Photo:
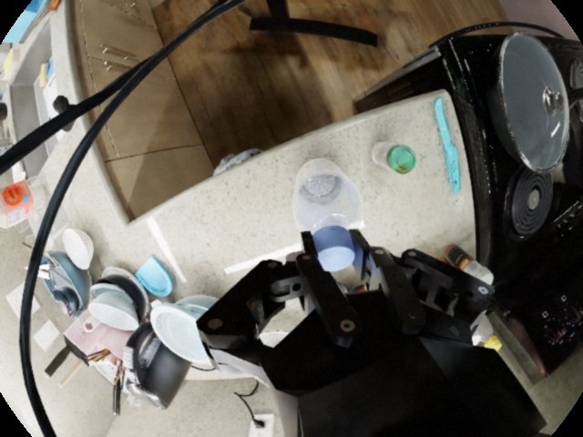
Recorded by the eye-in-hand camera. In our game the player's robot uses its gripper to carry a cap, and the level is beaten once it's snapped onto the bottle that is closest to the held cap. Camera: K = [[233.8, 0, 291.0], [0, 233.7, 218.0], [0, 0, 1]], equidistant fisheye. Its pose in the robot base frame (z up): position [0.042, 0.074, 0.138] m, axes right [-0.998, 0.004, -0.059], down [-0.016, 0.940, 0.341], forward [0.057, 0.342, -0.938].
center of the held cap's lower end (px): [330, 239]
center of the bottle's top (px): [336, 237]
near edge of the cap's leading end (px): [326, 226]
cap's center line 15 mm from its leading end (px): [333, 256]
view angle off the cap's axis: 50°
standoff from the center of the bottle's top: 14.9 mm
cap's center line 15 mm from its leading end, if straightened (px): [332, 249]
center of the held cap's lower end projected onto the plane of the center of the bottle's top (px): [328, 231]
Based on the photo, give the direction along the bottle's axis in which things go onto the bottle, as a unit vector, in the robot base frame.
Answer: [0.00, 0.00, -1.00]
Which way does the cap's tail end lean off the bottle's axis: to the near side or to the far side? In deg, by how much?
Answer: far side, 24°
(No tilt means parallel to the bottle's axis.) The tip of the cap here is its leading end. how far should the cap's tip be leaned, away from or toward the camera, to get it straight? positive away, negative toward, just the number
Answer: +24°
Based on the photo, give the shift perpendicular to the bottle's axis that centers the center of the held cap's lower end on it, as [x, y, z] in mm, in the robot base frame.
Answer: [-6.4, 5.2, 0.0]
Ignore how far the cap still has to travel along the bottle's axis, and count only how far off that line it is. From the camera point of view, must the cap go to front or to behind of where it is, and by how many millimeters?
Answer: To behind, 6.8 mm
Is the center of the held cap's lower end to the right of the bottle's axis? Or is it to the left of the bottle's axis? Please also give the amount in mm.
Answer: left, 4.6 mm
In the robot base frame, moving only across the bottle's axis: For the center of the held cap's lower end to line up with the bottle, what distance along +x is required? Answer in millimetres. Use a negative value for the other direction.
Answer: -6.4
